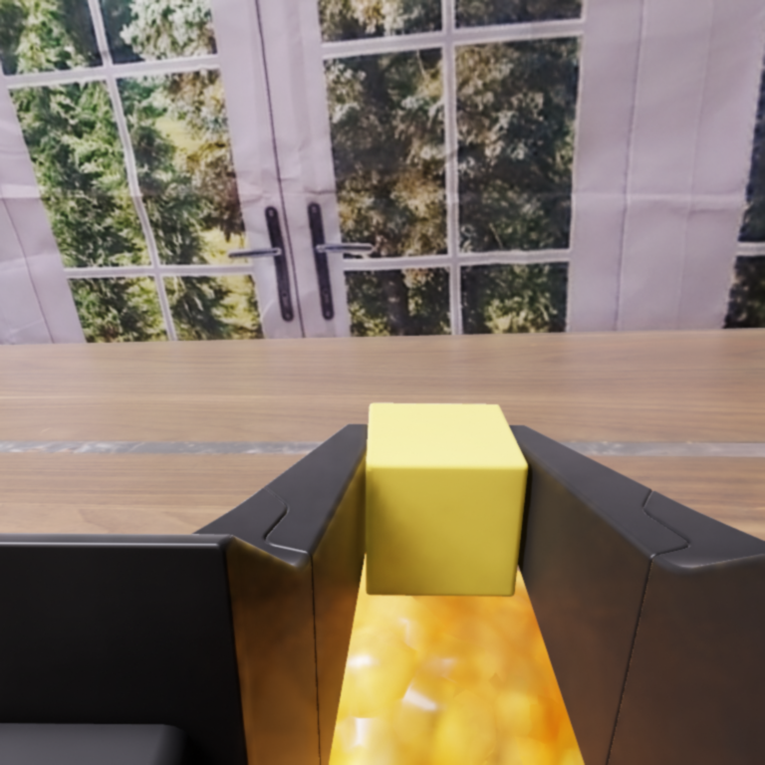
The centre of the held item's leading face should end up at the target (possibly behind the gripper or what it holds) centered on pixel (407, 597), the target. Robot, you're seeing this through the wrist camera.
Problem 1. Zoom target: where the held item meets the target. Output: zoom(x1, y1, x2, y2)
zoom(280, 320, 700, 740)
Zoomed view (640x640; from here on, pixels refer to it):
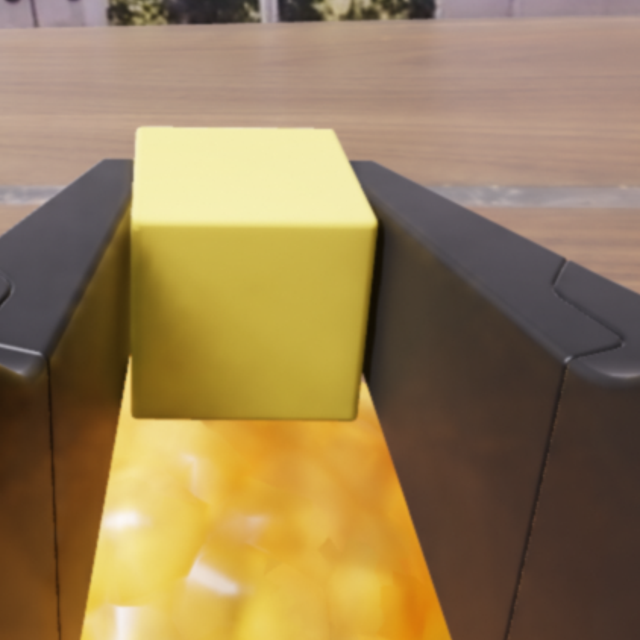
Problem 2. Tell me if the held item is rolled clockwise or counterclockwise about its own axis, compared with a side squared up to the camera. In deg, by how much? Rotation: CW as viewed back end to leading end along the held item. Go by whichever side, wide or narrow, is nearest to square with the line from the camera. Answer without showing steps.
Counterclockwise, 6°
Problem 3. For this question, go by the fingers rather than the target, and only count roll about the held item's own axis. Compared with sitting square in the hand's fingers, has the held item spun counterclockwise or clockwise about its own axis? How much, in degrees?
0°
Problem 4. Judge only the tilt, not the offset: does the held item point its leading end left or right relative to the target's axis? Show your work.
Leading end at (235, 353)
20 mm back along its center line: (242, 204)
If it were straight, that would be at (228, 207)
The difference has a component of 14.7 px right
At about 8.88 px/mm, that's 14.7 / 8.88 = 1.7 mm
Its back end leans asin(1.7 / 20) = 5° that way, so its leading end points left
So: Left
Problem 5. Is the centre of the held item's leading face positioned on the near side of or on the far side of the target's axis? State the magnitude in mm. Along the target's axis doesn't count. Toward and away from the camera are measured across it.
Near side, 7.1 mm
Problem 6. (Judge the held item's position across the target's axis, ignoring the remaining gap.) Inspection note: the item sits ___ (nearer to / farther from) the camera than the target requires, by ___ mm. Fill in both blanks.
Nearer to, 7.1 mm
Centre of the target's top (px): (194, 422)
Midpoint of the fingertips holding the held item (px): (220, 201)
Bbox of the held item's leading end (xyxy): [130, 295, 358, 424]
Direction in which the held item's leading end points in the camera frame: [-0.01, 0.94, 0.35]
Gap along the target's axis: 16.4 mm
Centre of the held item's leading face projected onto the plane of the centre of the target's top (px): (240, 459)
